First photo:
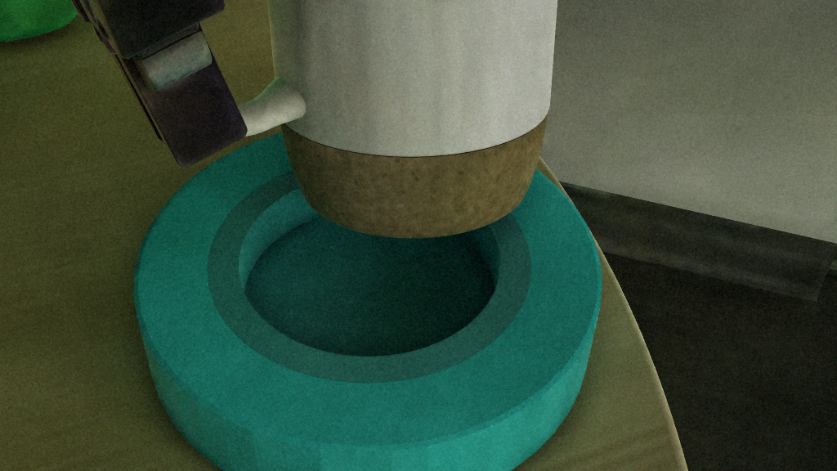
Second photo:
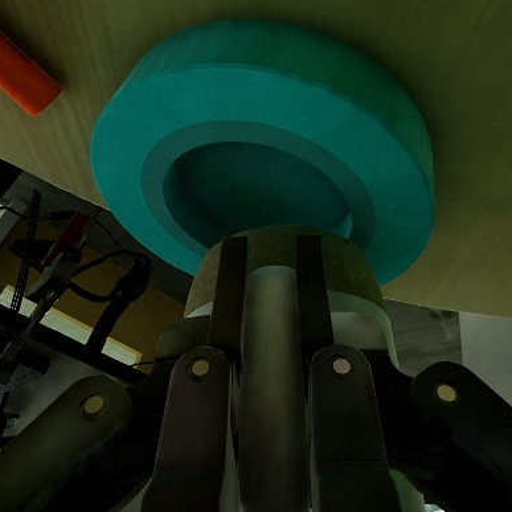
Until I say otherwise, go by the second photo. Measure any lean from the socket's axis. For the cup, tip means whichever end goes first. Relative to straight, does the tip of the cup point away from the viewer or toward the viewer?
toward

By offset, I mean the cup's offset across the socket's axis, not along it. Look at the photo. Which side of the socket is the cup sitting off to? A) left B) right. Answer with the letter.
B

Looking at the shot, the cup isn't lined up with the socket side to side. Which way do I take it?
Left

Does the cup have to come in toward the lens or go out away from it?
in

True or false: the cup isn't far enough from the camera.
False

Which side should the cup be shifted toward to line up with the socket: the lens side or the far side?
the lens side

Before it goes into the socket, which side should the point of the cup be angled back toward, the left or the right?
It should be angled back toward the right.

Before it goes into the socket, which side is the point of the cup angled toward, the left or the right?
It's angled toward the left.

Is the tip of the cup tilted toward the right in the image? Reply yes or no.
no
